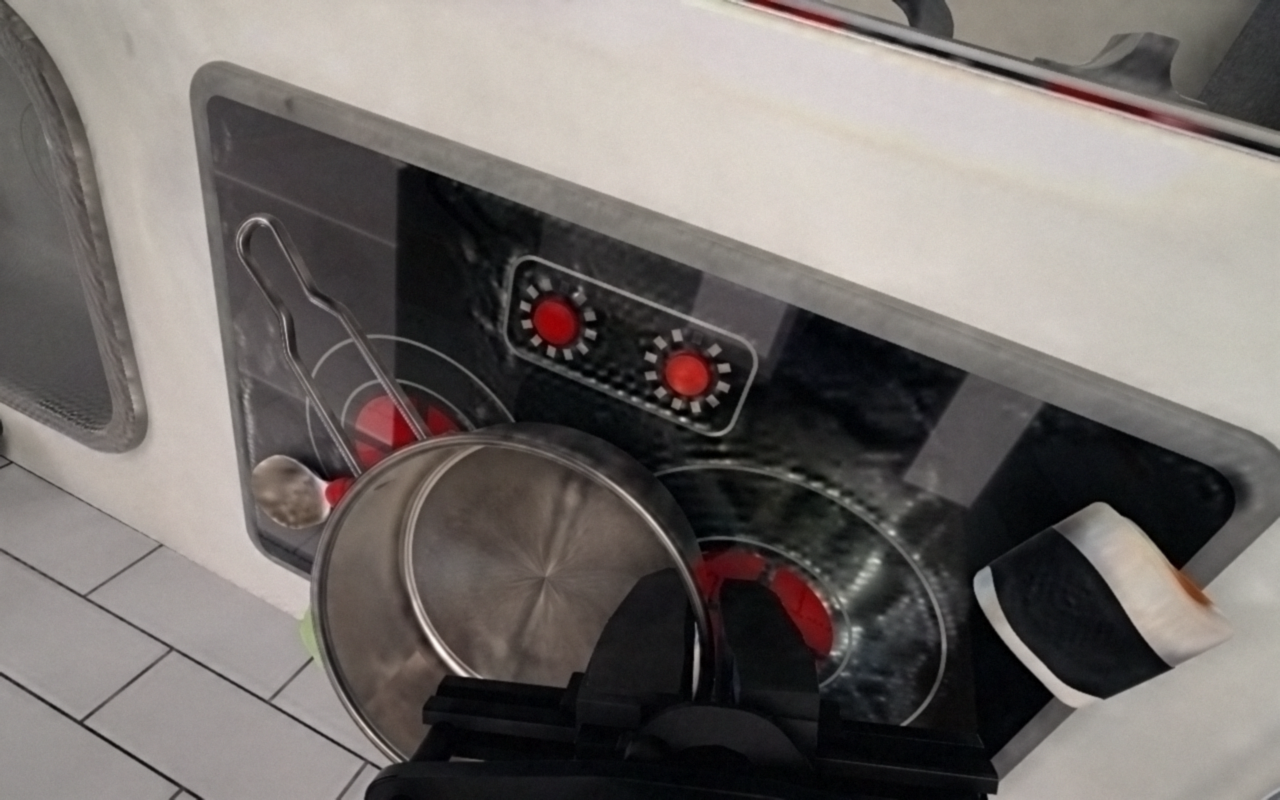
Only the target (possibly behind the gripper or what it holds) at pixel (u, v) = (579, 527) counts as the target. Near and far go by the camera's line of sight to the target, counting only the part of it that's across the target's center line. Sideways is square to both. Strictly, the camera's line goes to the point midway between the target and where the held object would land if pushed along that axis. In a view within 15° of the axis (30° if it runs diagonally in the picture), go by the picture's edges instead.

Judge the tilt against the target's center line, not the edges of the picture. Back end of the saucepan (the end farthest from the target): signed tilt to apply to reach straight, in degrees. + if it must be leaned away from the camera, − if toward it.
18°
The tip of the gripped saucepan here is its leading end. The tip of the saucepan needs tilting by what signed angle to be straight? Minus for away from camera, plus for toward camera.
+18°
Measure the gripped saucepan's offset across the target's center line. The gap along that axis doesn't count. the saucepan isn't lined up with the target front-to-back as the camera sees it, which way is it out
forward, toward the camera
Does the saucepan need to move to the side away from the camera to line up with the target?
Yes
